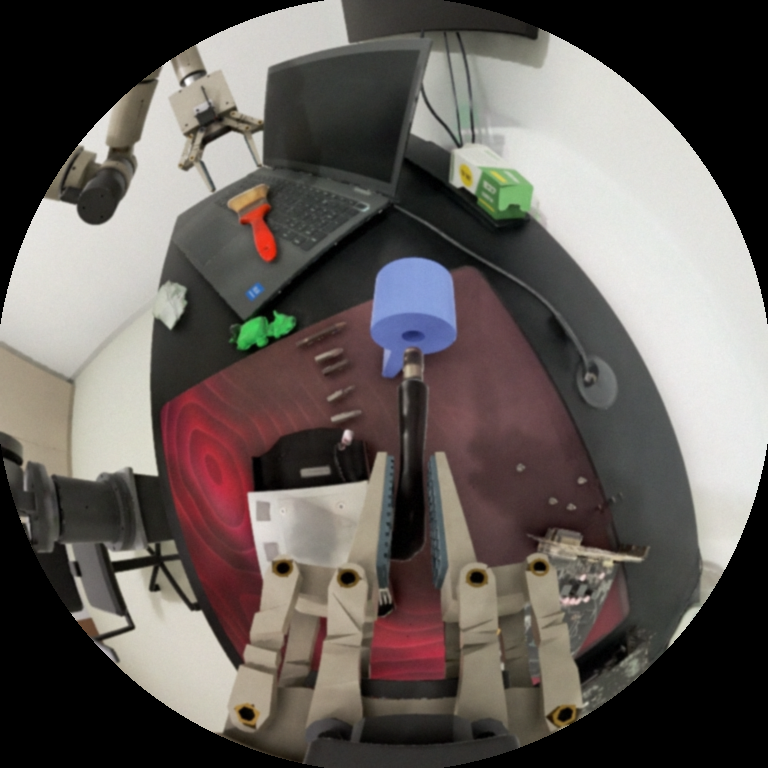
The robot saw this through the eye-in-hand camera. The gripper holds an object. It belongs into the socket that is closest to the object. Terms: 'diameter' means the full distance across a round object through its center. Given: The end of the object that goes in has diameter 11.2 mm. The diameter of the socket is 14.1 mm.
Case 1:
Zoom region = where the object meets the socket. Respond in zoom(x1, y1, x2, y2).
zoom(340, 310, 460, 430)
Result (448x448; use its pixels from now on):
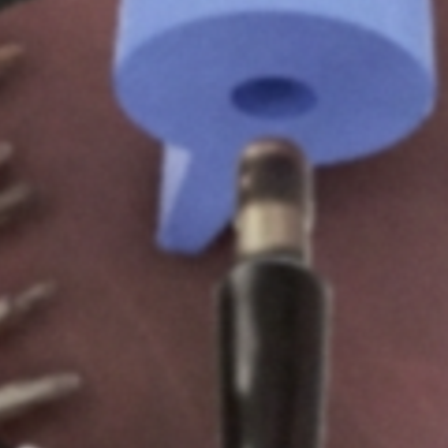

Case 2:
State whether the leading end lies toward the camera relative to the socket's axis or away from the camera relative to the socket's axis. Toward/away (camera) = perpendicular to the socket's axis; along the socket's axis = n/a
Toward

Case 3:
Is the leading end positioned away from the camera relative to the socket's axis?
No

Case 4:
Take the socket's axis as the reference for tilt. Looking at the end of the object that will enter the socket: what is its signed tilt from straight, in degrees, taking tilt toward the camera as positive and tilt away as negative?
-9.7°

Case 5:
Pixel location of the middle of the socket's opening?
(274, 98)

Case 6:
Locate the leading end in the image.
(273, 153)

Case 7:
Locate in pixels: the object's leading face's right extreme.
(308, 154)

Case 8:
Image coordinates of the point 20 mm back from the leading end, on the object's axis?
(271, 269)

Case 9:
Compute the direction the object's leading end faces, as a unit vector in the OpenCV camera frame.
[0.07, -0.88, 0.47]

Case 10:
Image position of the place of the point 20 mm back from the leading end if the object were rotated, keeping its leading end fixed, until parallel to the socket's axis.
(269, 279)

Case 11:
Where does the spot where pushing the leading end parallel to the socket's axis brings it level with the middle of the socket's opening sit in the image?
(275, 86)
